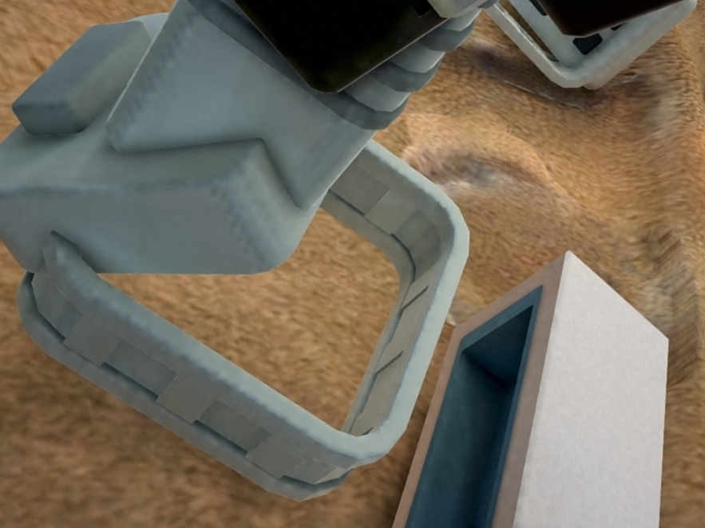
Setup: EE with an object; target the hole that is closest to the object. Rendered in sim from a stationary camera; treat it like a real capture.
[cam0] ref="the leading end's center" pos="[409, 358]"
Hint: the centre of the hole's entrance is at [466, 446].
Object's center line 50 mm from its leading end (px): [217, 229]
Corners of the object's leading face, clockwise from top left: [417, 288], [476, 237], [399, 452], [335, 495]
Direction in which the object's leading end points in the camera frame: [0.80, 0.57, 0.20]
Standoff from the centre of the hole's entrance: 20.3 mm
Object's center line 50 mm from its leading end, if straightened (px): [231, 213]
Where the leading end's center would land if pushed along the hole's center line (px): [476, 413]
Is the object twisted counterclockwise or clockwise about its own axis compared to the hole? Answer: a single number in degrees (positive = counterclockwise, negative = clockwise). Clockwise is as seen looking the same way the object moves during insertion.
-6
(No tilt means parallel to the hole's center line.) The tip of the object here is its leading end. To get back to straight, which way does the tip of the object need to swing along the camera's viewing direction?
Away from the camera
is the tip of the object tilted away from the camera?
no
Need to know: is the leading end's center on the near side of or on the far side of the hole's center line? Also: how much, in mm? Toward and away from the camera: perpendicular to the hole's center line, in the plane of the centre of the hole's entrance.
Far side, 6.1 mm
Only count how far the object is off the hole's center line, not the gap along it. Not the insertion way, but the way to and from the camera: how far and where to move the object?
6.1 mm closer to the camera
